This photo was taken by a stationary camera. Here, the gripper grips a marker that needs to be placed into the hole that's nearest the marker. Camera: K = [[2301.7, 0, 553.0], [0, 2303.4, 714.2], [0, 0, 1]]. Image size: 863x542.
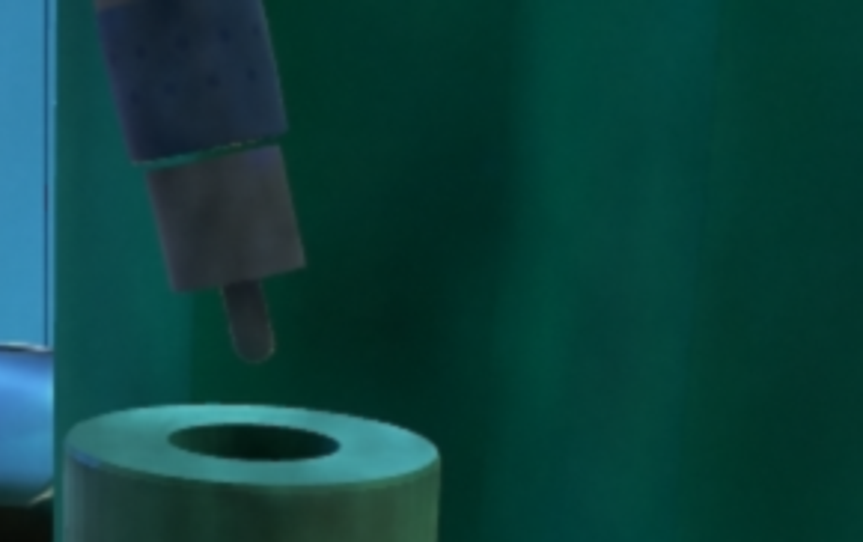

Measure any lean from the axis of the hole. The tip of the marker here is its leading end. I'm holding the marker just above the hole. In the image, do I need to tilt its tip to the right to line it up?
No
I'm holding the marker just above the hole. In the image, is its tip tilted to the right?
Yes
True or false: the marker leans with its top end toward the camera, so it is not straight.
False
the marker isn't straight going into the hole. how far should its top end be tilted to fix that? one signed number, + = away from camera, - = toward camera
-5°
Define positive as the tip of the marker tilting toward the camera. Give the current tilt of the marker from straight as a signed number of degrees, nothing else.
5
